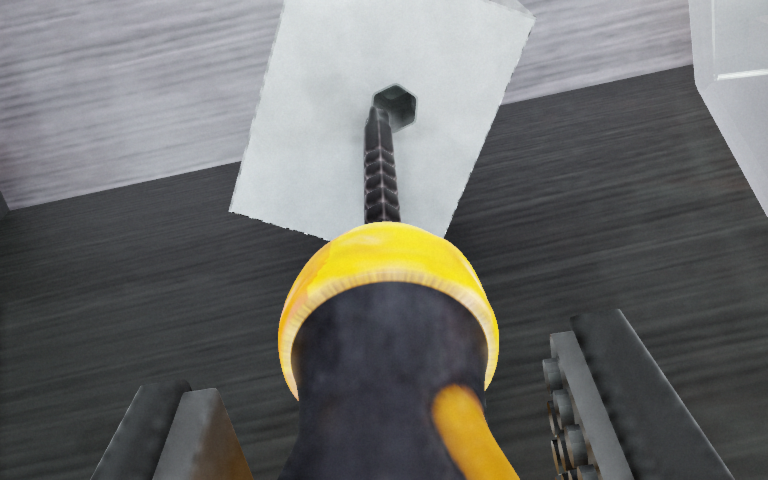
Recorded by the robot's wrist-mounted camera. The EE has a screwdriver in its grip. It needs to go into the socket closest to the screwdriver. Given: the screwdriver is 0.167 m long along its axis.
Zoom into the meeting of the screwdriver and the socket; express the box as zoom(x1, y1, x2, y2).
zoom(290, 0, 460, 170)
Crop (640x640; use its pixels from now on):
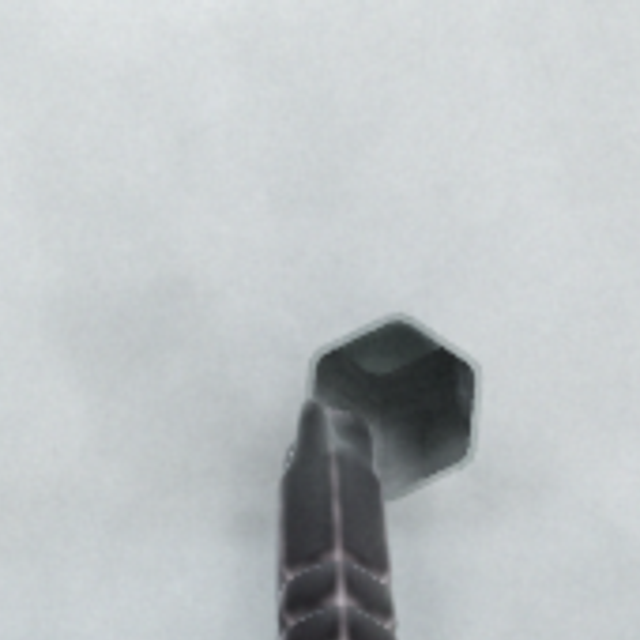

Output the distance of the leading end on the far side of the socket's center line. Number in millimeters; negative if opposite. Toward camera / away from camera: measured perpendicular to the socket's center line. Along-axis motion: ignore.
-6.7

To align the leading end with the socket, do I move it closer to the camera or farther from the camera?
Farther

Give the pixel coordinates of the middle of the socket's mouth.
(392, 408)

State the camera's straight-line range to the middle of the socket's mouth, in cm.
17.6 cm

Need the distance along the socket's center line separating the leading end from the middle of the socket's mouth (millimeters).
22.6

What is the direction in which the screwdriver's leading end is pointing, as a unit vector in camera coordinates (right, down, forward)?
[-0.03, -0.52, 0.86]

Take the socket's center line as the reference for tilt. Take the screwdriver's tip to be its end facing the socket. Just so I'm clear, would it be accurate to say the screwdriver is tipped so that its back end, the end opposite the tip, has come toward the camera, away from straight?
No

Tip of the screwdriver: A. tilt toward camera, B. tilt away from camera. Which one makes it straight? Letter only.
B

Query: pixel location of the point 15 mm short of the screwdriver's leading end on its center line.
(330, 519)

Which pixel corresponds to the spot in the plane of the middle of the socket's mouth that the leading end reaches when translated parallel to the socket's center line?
(323, 309)
